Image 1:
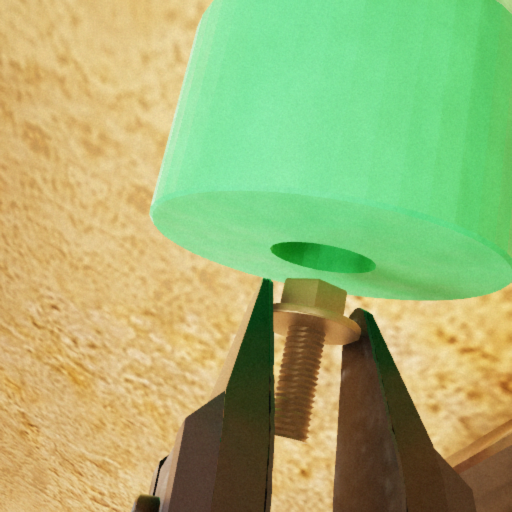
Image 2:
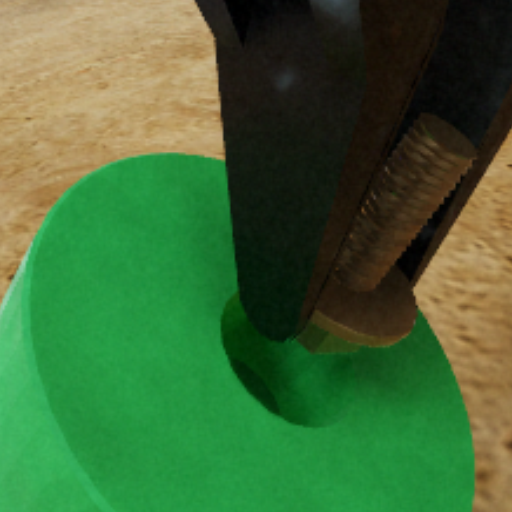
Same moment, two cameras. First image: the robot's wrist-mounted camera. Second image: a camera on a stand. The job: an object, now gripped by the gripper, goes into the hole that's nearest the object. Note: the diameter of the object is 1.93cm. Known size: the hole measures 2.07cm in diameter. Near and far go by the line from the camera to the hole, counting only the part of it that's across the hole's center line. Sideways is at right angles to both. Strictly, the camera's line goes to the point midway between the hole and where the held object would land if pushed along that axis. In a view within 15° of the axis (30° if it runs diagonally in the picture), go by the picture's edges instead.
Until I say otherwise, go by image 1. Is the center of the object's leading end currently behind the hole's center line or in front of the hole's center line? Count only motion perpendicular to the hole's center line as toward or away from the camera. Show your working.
Image 1: leading end at (314, 289), hole at (322, 258)
Image 2: leading end at (312, 316), hole at (291, 353)
Let g be the gap along the axis, d the offset away from image 1's camera, and s the offset to the right in image 1
s ≈ -0.5 mm
In image 1 it looks 6.0 mm out along the axis: 0.97 g + 0.24 d = 6.0
In image 2 it looks -1.7 mm across the axis (down is positive): 1.0 d - 0.08 s = -1.7
Solving: g = 6.6 mm, d = -1.7 mm
So: In front
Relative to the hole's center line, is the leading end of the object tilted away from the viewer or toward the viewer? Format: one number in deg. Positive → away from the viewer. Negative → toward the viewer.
9
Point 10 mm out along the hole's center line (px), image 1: (313, 308)
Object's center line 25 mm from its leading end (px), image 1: (289, 423)
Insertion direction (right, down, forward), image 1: [0.20, -0.95, 0.22]
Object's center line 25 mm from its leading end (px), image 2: (434, 154)
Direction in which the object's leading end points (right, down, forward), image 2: [-0.48, 0.65, 0.59]
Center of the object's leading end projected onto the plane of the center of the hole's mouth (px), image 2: (280, 345)
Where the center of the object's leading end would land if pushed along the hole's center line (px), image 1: (320, 256)
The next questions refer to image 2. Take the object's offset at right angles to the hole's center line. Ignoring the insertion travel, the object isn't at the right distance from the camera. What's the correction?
Move it farther from the camera.
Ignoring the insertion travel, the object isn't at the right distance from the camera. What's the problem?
It's too close to the camera.
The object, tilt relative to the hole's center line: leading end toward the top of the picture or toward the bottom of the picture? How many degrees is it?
Down, 9°
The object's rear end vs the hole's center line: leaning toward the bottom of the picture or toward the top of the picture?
Up
